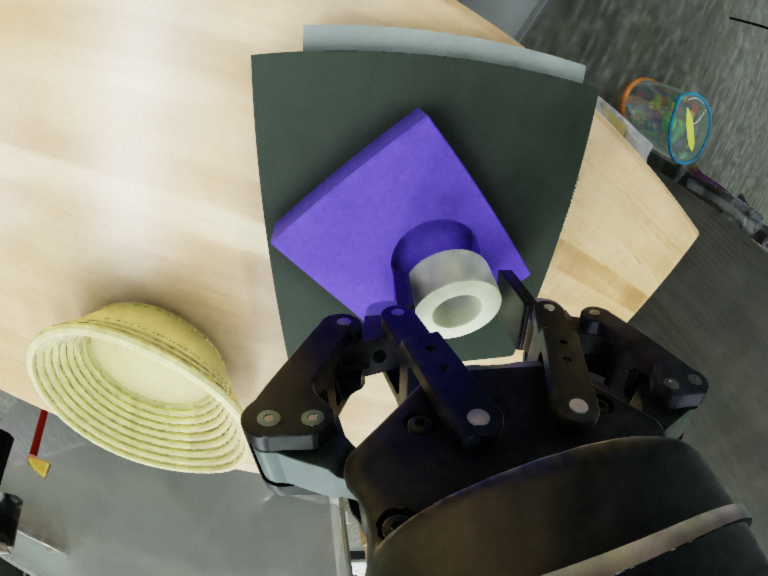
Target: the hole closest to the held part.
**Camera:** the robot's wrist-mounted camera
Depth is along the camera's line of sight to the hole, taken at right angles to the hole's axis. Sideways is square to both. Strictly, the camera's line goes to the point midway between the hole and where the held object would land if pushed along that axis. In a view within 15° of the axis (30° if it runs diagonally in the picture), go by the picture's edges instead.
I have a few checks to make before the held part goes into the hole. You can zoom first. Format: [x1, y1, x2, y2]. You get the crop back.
[360, 210, 520, 370]
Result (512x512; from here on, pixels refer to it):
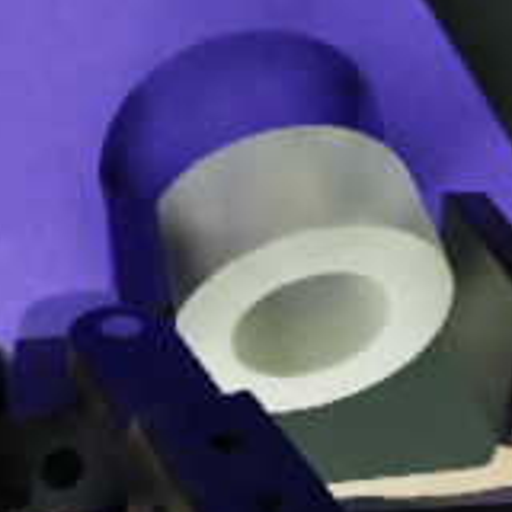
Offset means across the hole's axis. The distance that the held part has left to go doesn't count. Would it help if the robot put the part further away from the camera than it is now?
No
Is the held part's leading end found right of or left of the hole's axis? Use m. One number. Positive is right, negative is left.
0.0005
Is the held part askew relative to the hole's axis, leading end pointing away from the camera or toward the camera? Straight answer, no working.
Toward
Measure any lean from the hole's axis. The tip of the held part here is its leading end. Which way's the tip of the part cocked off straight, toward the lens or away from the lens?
Toward
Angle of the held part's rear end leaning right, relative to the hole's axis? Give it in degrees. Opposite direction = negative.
-4
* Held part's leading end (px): x=279, y=227
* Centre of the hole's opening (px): x=245, y=160
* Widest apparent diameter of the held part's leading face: 280 px
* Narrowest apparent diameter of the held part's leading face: 181 px
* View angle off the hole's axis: 38°
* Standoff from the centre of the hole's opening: 0.0081 m
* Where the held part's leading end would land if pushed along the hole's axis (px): x=265, y=196
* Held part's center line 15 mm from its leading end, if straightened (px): x=306, y=289
